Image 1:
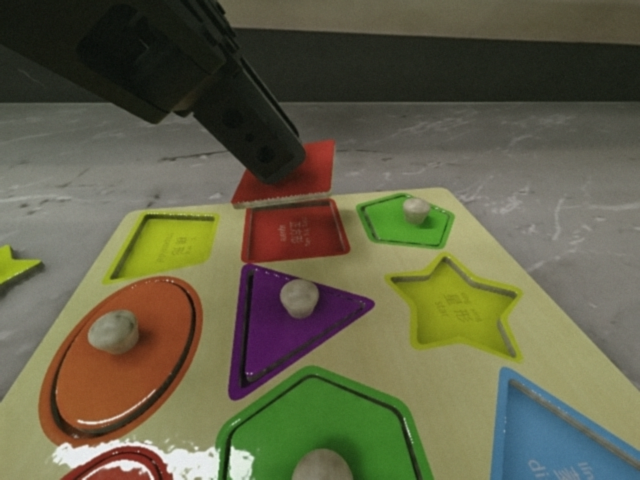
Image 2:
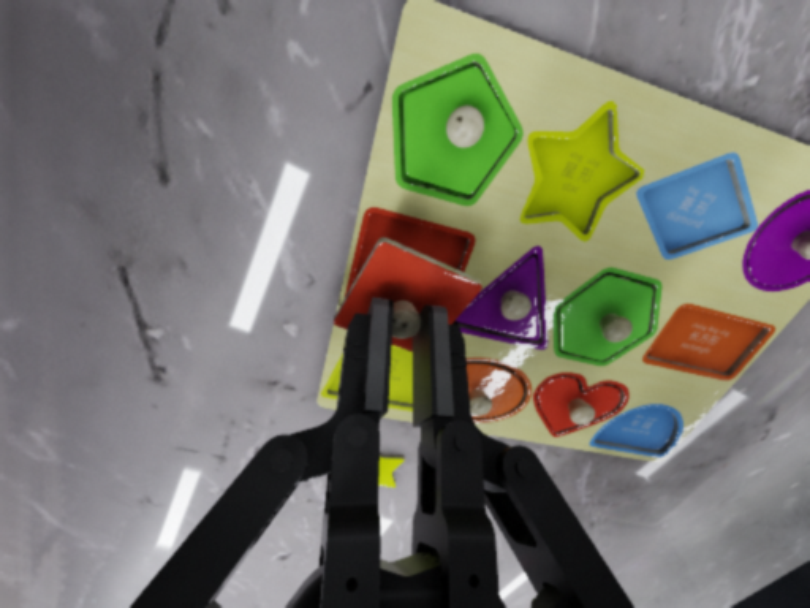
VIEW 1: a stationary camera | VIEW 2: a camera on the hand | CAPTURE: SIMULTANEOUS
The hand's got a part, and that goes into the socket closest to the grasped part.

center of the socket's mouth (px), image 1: (293, 226)
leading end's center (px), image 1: (288, 175)
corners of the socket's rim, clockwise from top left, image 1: (250, 205), (330, 199), (346, 251), (245, 260)
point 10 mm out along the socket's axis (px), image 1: (292, 209)
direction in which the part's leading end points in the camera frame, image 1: [0.21, 0.70, 0.69]
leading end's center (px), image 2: (405, 300)
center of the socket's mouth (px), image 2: (407, 272)
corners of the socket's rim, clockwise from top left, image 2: (370, 210), (472, 238), (438, 324), (347, 304)
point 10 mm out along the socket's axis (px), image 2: (408, 282)
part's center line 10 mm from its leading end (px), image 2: (407, 318)
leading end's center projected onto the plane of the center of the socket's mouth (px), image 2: (401, 272)
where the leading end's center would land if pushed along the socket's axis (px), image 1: (292, 223)
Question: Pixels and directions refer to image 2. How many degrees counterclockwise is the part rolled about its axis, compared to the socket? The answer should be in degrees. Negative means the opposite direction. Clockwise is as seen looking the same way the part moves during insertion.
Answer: -12.5
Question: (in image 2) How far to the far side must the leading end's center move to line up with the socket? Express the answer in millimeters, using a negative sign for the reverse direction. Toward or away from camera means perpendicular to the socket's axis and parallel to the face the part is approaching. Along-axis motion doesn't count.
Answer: 0
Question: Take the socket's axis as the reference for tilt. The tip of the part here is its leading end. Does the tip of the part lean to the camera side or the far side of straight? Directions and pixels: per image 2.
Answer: It leans to the camera side, by 12.7°.
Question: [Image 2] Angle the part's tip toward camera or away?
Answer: away
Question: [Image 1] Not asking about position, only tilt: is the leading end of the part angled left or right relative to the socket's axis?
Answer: right
